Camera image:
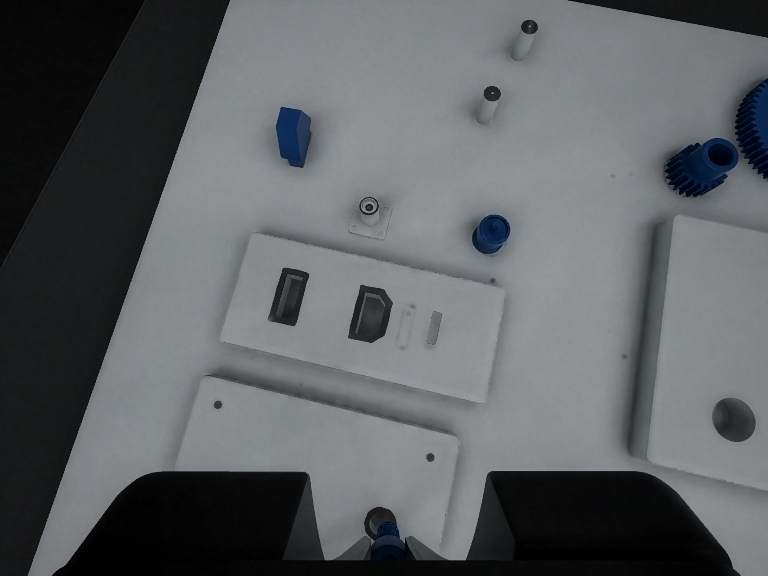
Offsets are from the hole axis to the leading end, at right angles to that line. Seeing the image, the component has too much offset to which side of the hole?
The right
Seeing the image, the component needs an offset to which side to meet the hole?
The left
